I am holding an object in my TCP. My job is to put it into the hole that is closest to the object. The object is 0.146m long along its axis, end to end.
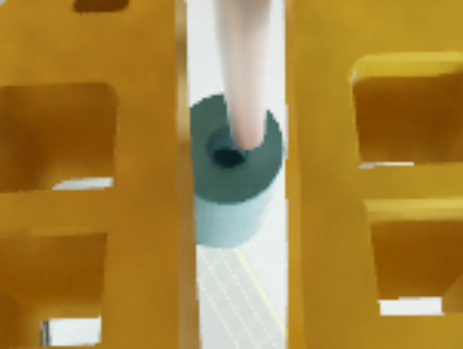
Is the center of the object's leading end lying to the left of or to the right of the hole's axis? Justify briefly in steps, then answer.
Leading end at (247, 137), hole at (228, 146)
Gap along the axis ≈ 0.8 mm
Pushed straight in, it lands at (246, 138)
Its miss has a component of 18.3 px to the right
Scale that way ≈ 6.79 px/mm
Offset = 18.3 / 6.79 = 2.7 mm
Final answer: Right

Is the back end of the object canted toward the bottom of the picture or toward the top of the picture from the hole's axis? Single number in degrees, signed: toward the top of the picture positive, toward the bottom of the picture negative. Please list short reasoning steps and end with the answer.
Leading end at (247, 137)
50 mm back along its center line: (260, 19)
If it were straight, that would be at (265, 17)
The difference has a component of 2.0 px toward the bottom of the picture
At about 8.95 px/mm, that's 2.0 / 8.95 = 0.2 mm
Its back end leans asin(0.2 / 50) = 0° that way
Final answer: 0

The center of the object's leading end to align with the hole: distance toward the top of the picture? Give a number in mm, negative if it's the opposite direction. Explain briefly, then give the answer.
Leading end at (247, 137), hole at (228, 146)
Gap along the axis ≈ 0.8 mm
Pushed straight in, it lands at (246, 138)
Its miss has a component of 8.8 px toward the top of the picture
Scale that way ≈ 6.85 px/mm
Offset = 8.8 / 6.85 = 1.3 mm
Final answer: -1.3
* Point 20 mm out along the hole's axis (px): (232, 109)
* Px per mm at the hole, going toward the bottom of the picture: 6.9
